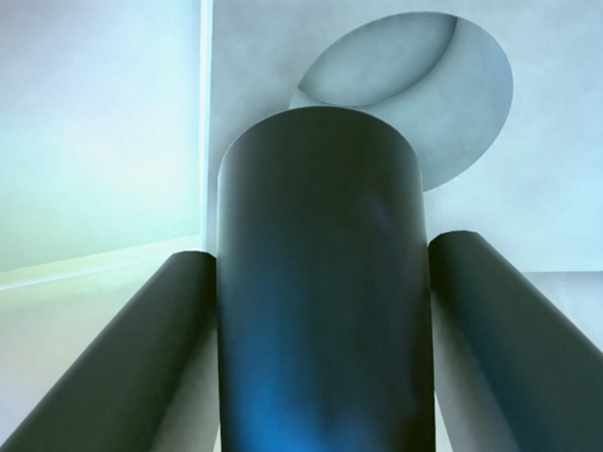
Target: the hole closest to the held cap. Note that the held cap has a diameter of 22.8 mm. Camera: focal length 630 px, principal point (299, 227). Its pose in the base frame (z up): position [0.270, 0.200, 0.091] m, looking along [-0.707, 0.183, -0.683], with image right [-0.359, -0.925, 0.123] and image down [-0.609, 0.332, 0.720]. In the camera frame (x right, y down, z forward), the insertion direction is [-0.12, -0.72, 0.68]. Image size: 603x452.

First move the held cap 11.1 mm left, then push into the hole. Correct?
Not yet. That move goes the wrong way. Swing the held cap's tail end 7 deg right, pivoting on its leading end. Shift the held cap 11.1 mm right. Then push it straight in.
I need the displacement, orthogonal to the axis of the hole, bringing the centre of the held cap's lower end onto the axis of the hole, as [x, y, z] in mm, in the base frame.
[-1.3, -11.1, 0.0]
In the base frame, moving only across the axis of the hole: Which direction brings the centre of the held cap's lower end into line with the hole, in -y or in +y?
-y
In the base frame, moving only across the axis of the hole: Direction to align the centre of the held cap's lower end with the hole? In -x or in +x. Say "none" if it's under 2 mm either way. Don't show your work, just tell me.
none
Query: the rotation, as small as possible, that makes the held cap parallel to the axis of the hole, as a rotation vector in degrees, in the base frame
[7, 0, 0]
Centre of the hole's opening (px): (400, 118)
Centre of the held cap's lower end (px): (319, 183)
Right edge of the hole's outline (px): (513, 82)
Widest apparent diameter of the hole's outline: 235 px
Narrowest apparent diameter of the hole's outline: 178 px
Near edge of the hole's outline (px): (378, 18)
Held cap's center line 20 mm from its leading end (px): (324, 334)
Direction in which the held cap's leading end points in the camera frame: [0.00, -0.75, 0.66]
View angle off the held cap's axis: 45 deg
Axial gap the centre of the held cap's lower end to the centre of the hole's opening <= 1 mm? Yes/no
No
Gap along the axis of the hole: 7.2 mm
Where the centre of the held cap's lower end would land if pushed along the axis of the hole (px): (310, 143)
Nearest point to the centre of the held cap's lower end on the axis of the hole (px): (415, 156)
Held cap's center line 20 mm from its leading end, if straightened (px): (350, 328)
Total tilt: 7 deg
